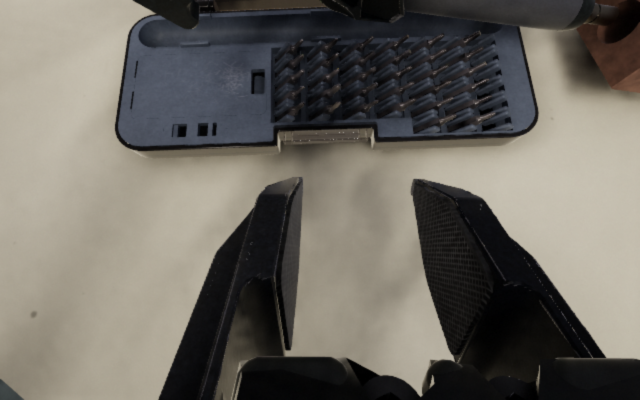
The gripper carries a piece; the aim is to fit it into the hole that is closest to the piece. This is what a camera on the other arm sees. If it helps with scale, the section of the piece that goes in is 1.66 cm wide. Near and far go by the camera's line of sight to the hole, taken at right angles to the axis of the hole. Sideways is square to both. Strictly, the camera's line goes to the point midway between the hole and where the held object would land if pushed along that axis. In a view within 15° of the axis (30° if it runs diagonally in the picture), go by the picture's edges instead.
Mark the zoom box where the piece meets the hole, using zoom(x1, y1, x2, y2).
zoom(460, 0, 640, 180)
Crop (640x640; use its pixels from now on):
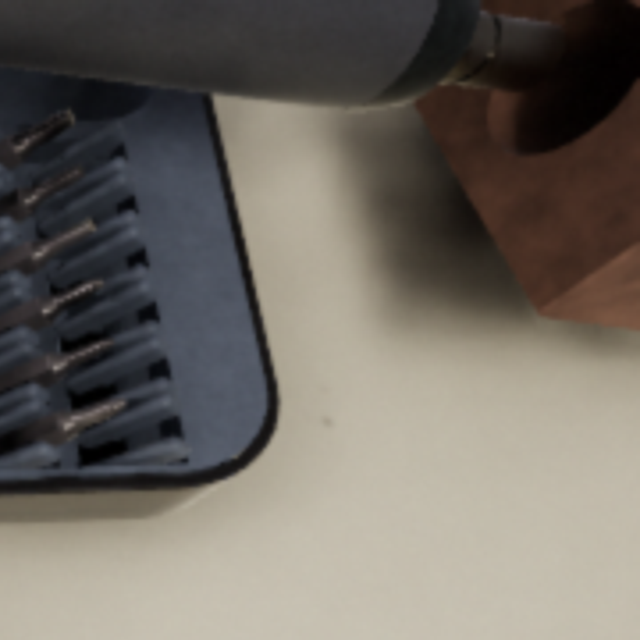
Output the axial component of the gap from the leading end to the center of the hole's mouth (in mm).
5
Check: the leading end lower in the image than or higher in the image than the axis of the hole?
Higher
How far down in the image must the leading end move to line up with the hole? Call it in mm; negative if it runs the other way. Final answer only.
1
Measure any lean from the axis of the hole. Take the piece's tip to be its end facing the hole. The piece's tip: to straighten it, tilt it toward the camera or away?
Away, by 2°.
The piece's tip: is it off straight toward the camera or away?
Toward, by 2°.
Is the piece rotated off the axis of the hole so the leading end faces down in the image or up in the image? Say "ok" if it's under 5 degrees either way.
ok
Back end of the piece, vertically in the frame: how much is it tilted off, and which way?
2°, down
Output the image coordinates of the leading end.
x=535, y=59
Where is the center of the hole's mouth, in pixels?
x=563, y=79
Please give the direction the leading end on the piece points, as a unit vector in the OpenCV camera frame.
[0.98, 0.02, 0.17]
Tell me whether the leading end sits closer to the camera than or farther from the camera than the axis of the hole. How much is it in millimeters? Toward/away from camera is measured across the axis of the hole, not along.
1 mm farther
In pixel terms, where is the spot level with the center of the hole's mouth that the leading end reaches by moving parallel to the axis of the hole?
x=563, y=64
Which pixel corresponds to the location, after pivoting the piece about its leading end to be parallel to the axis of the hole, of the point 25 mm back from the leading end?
x=380, y=27
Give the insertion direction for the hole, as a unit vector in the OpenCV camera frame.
[0.97, 0.02, 0.22]
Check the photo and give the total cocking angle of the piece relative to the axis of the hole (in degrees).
3
